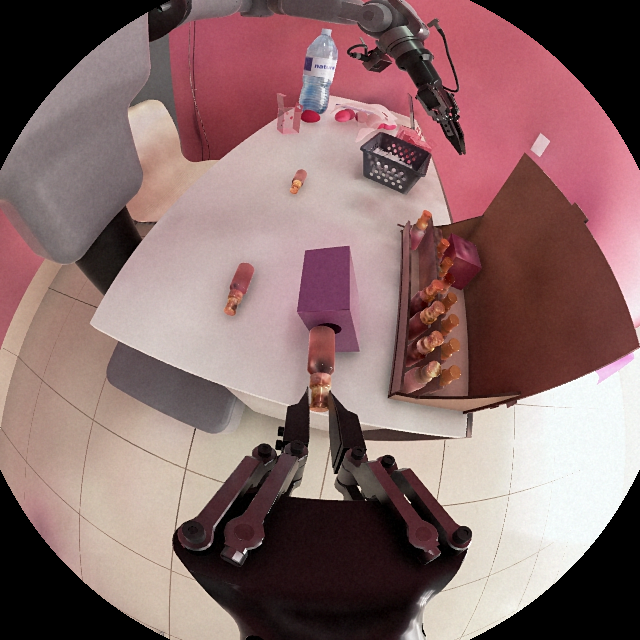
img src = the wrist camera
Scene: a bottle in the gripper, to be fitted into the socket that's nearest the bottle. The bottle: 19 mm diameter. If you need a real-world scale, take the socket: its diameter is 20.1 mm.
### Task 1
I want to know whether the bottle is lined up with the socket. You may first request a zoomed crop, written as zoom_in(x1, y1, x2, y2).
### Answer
zoom_in(260, 310, 390, 440)
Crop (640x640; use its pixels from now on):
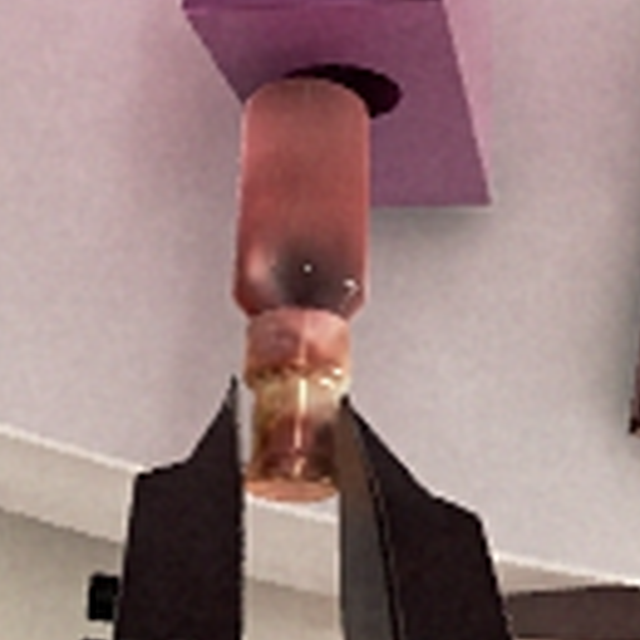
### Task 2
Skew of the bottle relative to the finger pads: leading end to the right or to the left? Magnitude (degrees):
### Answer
2.9° left
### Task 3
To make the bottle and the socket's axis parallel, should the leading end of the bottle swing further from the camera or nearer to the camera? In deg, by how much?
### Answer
7.5° nearer
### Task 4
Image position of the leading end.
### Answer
(306, 106)
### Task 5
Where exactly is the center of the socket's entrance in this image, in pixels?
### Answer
(338, 93)
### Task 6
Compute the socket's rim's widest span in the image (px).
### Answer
129
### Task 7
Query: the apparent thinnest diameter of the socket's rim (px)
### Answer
56
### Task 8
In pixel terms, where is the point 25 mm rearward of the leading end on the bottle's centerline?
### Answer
(300, 257)
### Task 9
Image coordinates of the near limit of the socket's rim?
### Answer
(340, 64)
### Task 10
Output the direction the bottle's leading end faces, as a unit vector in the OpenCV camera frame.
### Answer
[0.04, -0.82, 0.57]
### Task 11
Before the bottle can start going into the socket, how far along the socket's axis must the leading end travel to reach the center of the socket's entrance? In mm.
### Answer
3.6 mm
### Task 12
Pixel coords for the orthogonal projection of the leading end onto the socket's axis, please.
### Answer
(336, 115)
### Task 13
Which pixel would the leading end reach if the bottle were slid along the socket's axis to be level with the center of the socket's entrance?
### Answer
(307, 85)
